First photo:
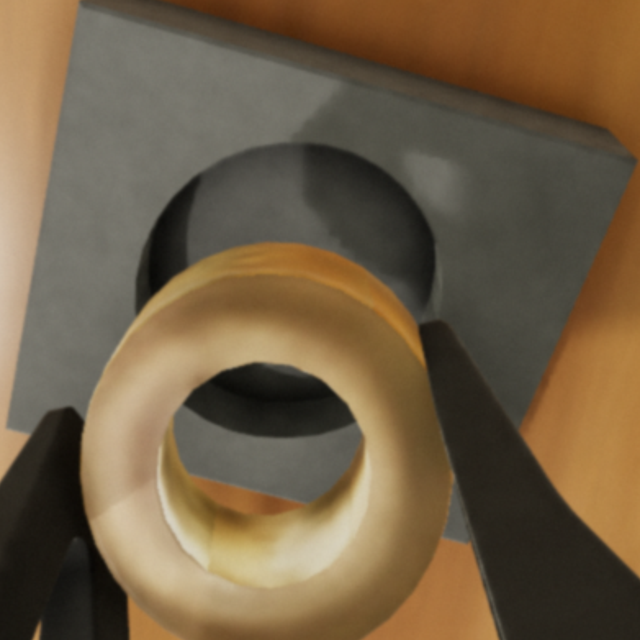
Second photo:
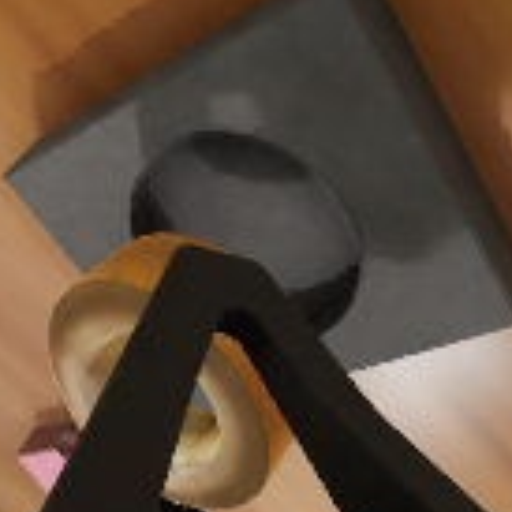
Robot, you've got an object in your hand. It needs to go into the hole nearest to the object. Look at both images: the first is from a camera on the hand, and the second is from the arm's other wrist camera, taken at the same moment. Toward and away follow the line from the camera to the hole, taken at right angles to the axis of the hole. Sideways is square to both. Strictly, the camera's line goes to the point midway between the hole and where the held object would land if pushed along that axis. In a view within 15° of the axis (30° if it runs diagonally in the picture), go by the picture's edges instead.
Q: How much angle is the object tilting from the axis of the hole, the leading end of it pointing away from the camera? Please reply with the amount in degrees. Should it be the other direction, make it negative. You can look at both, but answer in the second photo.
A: 1
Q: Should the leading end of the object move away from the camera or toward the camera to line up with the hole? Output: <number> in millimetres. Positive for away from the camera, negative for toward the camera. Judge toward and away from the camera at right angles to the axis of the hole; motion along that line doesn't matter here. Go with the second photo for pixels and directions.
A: -1.6
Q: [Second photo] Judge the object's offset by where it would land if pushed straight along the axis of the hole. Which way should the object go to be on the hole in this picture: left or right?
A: left
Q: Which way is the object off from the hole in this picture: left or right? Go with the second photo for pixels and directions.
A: right
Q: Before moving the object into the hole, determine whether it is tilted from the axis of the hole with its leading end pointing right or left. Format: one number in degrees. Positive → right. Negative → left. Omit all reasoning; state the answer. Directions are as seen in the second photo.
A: 12
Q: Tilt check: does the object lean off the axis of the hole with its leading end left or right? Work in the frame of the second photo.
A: Right
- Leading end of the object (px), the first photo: [266, 420]
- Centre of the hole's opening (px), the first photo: [286, 300]
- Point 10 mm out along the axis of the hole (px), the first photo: [282, 331]
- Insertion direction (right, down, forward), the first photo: [0.04, -0.40, 0.92]
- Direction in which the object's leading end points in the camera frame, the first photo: [0.08, -0.20, 0.98]
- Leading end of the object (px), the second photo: [201, 353]
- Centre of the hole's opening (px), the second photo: [241, 249]
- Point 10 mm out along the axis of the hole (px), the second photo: [226, 278]
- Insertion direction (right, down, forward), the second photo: [0.30, -0.65, 0.69]
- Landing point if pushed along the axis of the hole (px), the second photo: [247, 260]
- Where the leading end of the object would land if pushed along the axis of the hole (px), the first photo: [280, 315]
